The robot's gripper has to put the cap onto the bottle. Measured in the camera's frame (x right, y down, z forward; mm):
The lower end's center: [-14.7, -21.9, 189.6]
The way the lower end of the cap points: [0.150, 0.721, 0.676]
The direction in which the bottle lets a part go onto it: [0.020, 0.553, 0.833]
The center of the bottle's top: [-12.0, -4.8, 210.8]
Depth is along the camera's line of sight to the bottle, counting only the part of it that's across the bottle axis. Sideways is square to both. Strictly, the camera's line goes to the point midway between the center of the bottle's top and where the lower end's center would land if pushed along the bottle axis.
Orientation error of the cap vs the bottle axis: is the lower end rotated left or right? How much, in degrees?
6 degrees right
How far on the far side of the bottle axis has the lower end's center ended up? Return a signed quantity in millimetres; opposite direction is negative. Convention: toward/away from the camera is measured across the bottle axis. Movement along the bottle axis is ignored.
3
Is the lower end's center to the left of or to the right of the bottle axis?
left
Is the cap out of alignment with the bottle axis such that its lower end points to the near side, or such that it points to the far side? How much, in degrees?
14 degrees to the near side
